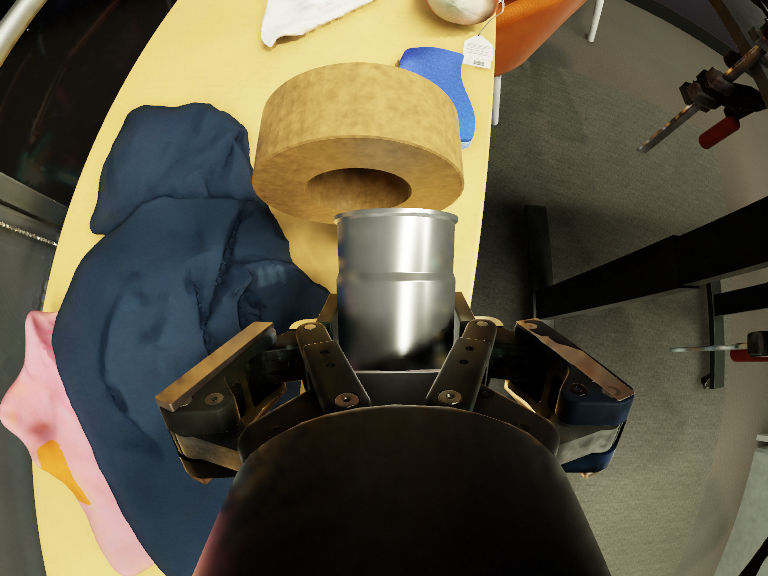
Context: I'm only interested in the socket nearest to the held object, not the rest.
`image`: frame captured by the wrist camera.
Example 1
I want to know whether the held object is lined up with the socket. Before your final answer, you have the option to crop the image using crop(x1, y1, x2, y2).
crop(160, 30, 550, 420)
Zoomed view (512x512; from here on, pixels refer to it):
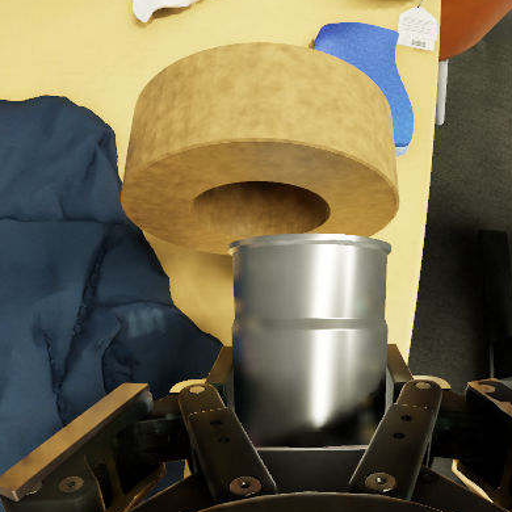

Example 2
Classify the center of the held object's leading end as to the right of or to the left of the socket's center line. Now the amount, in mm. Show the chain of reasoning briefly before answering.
Leading end at [309, 247], socket at [259, 213]
Gap along the axis ≈ 23.2 mm
Pushed straight in, it lands at [309, 188]
Its miss has a component of 48.9 px to the right
Scale that way ≈ 2.56 px/mm
Offset = 48.9 / 2.56 = 19.1 mm
Final answer: right, 19.1 mm

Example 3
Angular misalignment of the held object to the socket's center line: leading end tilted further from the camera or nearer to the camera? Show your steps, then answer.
If it were straight, the held object would be seen about 70° from end-on
It's seen about 82° from end-on
Its tail end leans 82 - 70 = 12° further from the camera, so its leading end points nearer to the camera
Final answer: nearer

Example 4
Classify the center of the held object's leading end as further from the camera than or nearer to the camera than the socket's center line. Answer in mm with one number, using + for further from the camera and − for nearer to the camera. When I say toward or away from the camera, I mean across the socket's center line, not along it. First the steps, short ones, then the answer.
Leading end at [309, 247], socket at [259, 213]
Gap along the axis ≈ 23.2 mm
Pushed straight in, it lands at [309, 188]
Its miss has a component of 25.0 px nearer to the camera
Scale that way ≈ 1.08 px/mm
Offset = 25.0 / 1.08 = 23.1 mm
Final answer: -23.1

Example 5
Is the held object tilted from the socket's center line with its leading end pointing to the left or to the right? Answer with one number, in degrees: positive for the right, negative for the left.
0
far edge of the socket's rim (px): [262, 238]
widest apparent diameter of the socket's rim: 142 px
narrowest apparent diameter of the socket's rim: 57 px
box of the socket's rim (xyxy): [189, 181, 330, 238]
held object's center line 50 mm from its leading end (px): [309, 388]
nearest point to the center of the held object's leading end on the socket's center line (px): [258, 266]
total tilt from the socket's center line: 12°
